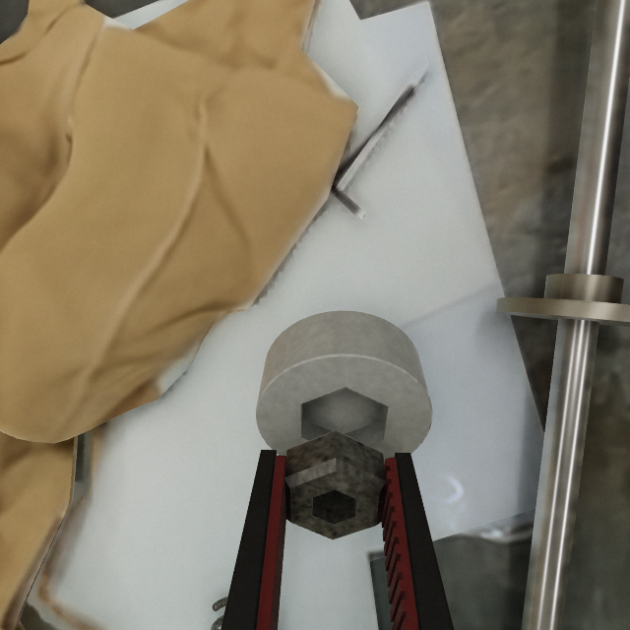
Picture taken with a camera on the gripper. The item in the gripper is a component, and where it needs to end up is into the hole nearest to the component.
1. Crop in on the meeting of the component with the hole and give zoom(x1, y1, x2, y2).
zoom(230, 340, 450, 560)
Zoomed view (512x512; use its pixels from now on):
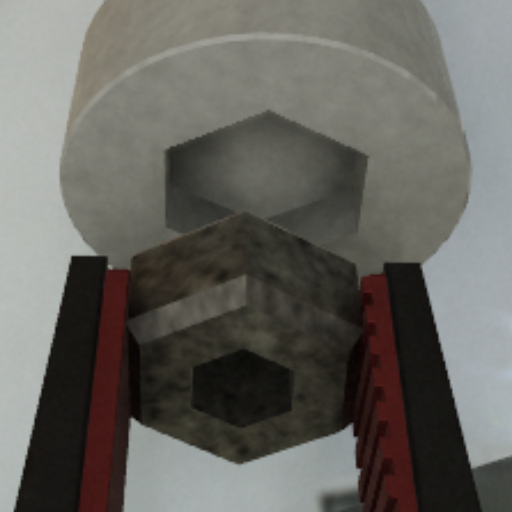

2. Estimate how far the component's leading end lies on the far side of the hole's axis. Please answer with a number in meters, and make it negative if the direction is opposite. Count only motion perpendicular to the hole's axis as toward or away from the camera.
0.000

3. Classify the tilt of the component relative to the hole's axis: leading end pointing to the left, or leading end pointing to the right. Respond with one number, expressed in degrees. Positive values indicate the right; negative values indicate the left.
0

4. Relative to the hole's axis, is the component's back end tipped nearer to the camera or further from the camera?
Nearer

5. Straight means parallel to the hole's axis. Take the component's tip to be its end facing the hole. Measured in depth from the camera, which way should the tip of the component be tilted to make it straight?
Toward the camera

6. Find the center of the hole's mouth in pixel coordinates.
[263, 192]

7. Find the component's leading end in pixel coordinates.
[241, 296]

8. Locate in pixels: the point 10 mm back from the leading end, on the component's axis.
[241, 354]

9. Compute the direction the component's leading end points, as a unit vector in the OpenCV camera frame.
[0.03, -0.46, 0.89]

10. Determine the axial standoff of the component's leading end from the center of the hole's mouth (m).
0.019

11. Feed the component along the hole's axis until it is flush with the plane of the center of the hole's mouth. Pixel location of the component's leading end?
[240, 192]
